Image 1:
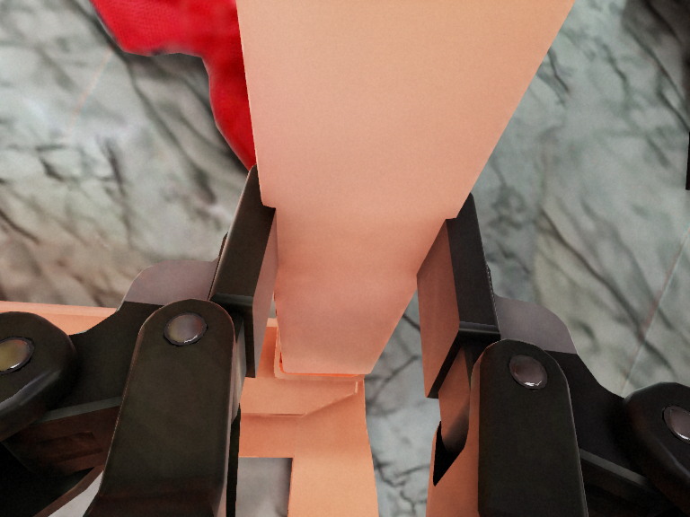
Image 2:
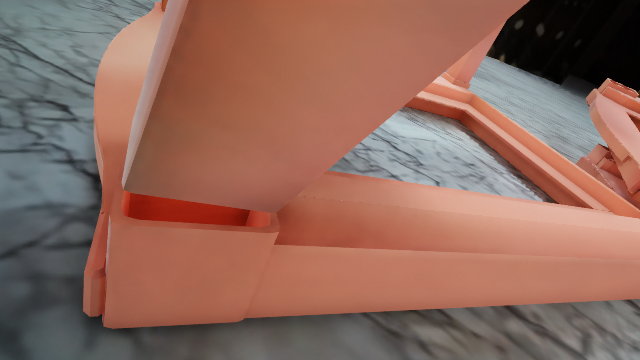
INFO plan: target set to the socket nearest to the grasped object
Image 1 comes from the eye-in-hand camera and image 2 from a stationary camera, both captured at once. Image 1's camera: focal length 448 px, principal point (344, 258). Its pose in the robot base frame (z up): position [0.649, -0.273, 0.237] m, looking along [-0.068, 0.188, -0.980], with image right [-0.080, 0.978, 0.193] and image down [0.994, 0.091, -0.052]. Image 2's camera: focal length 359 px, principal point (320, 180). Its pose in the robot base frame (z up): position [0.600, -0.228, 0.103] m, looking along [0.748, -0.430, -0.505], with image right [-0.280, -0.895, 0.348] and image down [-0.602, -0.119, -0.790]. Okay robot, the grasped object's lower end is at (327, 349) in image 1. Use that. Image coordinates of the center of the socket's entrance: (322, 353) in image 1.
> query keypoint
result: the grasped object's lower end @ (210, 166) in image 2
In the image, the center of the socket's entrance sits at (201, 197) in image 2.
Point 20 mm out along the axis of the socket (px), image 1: (329, 360)
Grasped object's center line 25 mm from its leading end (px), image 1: (331, 329)
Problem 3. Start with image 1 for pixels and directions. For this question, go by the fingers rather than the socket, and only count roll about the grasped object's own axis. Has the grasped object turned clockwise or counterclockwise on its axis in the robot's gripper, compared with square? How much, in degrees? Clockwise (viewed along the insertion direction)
Counterclockwise, 5.6 deg
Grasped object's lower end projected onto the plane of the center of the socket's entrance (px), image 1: (323, 345)
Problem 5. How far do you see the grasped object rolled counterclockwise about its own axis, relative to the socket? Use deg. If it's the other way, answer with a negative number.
1.4
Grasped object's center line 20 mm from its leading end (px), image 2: (241, 120)
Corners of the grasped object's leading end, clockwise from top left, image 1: (285, 325), (370, 327), (371, 374), (282, 372)
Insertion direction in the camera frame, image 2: [-0.35, 0.79, 0.51]
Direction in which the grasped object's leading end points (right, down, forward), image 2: [-0.54, 0.44, 0.72]
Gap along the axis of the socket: 12.6 mm
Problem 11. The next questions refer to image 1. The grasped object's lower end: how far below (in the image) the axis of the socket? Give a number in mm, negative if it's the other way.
-3.3
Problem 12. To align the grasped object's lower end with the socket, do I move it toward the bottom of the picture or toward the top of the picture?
Down
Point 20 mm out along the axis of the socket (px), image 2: (216, 133)
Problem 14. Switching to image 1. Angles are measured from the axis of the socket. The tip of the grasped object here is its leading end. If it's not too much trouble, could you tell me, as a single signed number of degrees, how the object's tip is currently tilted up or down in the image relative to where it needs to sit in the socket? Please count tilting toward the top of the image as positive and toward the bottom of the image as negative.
-25.3°
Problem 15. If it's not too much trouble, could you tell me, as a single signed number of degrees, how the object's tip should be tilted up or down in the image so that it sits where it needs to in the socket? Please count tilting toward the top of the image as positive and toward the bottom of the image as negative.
+25.3°
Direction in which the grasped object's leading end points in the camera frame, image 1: [-0.09, 0.47, 0.88]
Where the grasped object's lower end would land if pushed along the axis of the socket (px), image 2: (200, 206)
